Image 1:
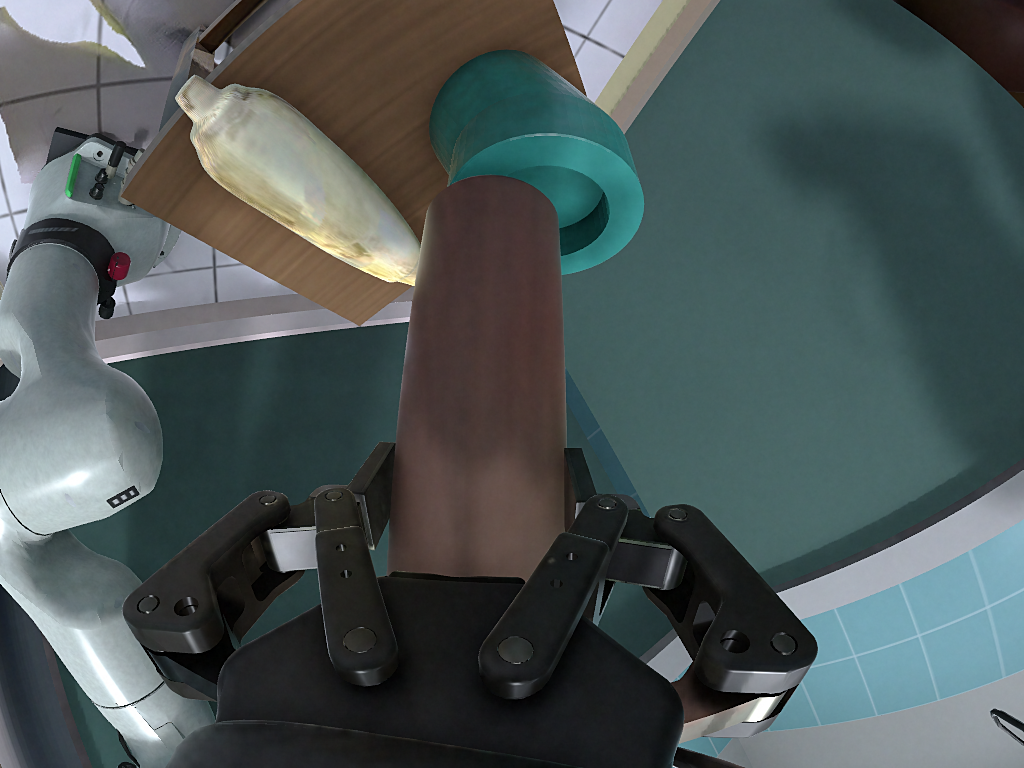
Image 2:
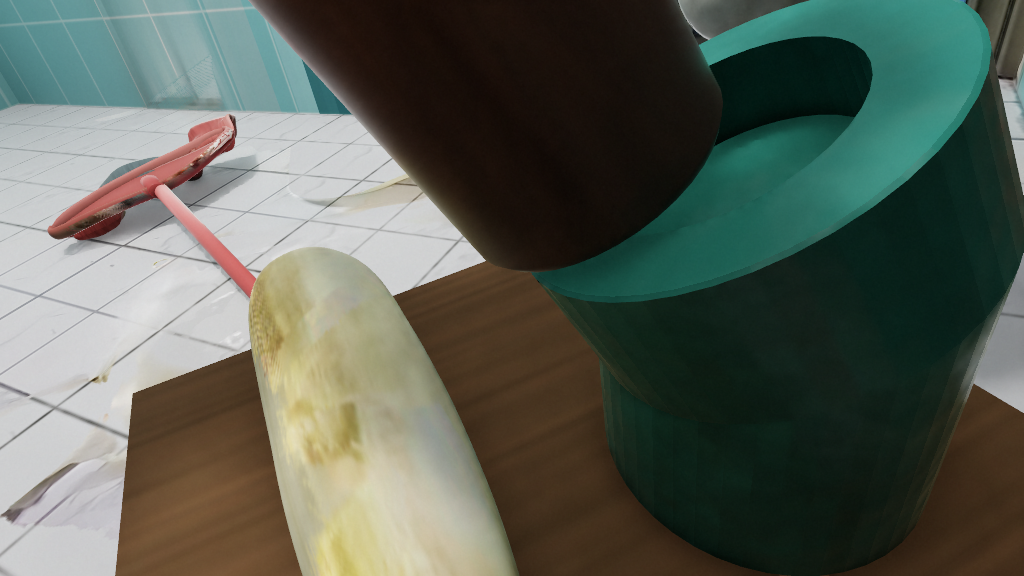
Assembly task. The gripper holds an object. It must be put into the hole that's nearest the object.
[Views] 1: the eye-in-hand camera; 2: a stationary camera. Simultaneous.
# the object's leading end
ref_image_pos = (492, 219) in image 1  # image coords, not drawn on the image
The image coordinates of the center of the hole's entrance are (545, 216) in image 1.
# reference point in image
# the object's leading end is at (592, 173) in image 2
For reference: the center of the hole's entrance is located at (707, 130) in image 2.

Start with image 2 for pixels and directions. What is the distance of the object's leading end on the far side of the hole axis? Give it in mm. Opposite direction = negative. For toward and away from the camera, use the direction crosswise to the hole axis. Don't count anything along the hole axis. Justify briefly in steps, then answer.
Image 2: leading end at (592, 173), hole at (707, 130)
Image 1: leading end at (492, 219), hole at (545, 216)
Let g be the gap along the axis, d the offset away from image 2's camera, and s the offset to the right in image 2
s ≈ -25.8 mm
In image 2 it looks 4.1 mm out along the axis: 0.89 g + 0.45 d + 0.05 s = 4.1
In image 1 it looks -0.1 mm out along the axis: 0.69 g - 0.72 d + 0.07 s = -0.1
Solving: g = 4.9 mm, d = 2.3 mm
Final answer: +2.3
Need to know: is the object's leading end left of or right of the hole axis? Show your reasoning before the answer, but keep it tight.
Leading end at (592, 173), hole at (707, 130)
Gap along the axis ≈ 4.9 mm
Pushed straight in, it lands at (603, 188)
Its miss has a component of 118.9 px left
Scale that way ≈ 4.6 px/mm
Offset = 118.9 / 4.6 = 25.8 mm
Final answer: left
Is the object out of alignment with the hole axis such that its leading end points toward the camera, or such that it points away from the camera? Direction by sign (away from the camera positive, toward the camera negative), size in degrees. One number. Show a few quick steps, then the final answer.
If it were straight, the object would be seen about 65° from end-on
It's seen about 62° from end-on
Its tail end leans 65 - 62 = 3° toward the camera, so its leading end points away from the camera
Final answer: +3
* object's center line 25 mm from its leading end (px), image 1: (490, 260)
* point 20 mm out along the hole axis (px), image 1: (546, 245)
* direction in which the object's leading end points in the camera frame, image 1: [0.02, -0.93, 0.36]
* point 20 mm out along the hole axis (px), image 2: (667, 52)
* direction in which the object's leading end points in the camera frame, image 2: [0.57, 0.63, 0.52]
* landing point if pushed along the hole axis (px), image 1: (492, 213)
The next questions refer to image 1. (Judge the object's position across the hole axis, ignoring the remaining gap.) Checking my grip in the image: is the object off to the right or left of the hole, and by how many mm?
Left, 25.8 mm
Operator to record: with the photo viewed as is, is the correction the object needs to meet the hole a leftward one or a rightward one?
Rightward
